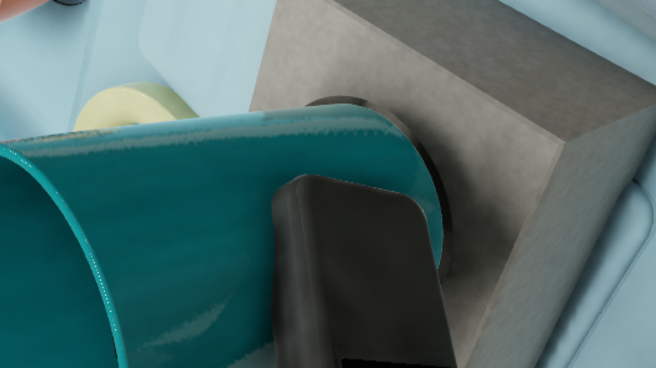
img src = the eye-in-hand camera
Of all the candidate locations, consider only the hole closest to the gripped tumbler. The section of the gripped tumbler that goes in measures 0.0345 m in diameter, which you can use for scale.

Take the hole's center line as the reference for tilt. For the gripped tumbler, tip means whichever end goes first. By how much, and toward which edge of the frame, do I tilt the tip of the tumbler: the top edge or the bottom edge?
2° toward the top edge
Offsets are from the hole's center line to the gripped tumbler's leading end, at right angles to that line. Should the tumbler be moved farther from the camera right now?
Yes
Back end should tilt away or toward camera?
toward
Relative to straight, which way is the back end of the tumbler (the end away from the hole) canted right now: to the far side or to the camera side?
Far side
